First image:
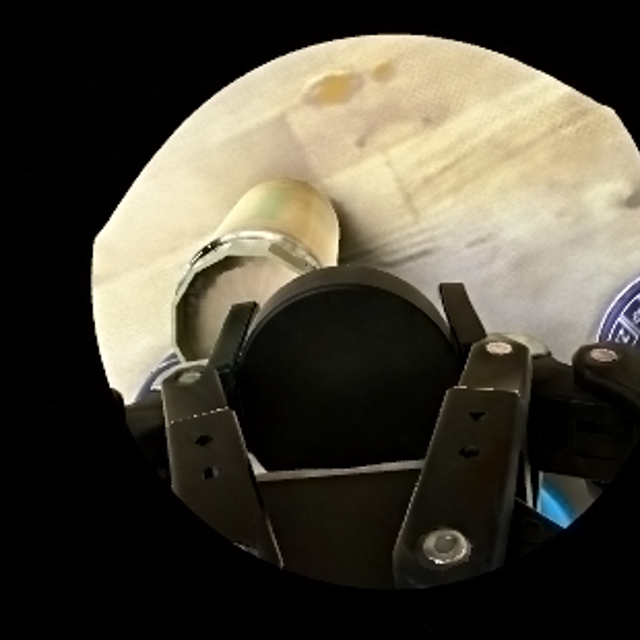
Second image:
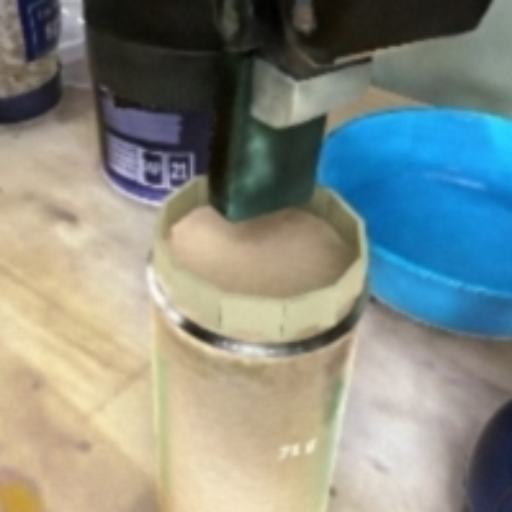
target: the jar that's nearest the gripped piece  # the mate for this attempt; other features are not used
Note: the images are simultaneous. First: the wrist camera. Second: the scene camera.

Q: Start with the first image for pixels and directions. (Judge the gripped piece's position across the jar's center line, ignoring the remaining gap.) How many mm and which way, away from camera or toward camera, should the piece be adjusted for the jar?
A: 8.0 mm away from the camera.

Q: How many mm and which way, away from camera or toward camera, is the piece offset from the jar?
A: 8.0 mm toward the camera.

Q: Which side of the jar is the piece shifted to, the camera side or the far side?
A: The camera side, 8.0 mm.

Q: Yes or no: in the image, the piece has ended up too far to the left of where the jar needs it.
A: No

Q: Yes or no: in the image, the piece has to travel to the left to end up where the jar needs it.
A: Yes
